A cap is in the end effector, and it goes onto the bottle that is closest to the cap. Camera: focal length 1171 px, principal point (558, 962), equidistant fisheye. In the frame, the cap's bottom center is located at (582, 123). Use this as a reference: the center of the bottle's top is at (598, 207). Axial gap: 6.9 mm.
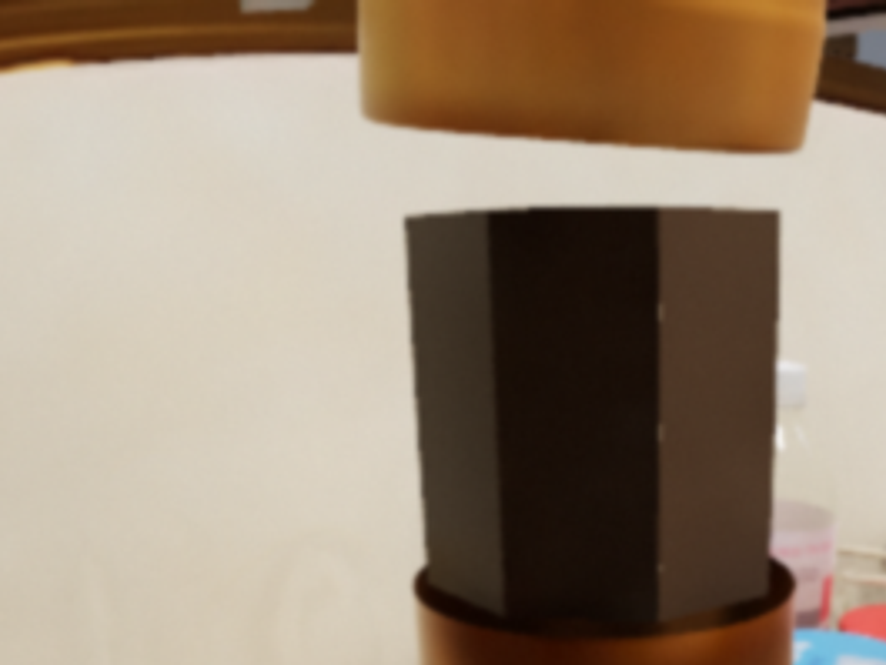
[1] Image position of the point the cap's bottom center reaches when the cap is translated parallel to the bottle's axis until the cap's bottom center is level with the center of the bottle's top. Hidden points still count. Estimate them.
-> (584, 207)
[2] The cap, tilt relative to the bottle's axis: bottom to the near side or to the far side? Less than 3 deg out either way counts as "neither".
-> far side
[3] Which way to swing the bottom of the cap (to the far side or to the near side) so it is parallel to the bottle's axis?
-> near side
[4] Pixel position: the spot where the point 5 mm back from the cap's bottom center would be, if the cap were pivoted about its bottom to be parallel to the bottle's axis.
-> (580, 62)
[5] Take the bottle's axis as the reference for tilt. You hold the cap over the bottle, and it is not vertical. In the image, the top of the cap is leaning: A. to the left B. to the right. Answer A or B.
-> B
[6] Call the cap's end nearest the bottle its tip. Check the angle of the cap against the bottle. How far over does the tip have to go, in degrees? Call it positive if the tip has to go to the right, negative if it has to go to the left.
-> +5.7°
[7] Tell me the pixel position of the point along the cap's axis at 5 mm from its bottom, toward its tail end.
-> (587, 61)
